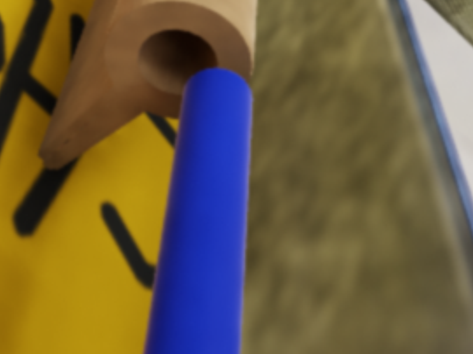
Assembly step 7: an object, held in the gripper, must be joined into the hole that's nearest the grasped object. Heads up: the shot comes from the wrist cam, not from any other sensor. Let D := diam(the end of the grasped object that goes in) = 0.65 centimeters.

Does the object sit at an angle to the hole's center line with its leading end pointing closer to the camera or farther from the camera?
closer

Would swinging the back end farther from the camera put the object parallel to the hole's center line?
no

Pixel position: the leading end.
(217, 92)

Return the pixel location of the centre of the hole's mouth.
(177, 62)

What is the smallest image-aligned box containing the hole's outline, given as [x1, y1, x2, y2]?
[137, 29, 217, 94]

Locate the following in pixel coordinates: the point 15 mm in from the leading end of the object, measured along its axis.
(204, 228)

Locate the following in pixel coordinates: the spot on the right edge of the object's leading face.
(252, 97)

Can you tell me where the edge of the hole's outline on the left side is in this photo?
(137, 56)

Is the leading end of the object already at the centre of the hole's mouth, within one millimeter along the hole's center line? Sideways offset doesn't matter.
no

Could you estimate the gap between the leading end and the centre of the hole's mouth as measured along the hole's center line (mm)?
3.6

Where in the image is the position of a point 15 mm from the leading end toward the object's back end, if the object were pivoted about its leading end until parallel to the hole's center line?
(204, 222)

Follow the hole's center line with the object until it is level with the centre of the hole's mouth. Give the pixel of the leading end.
(220, 67)
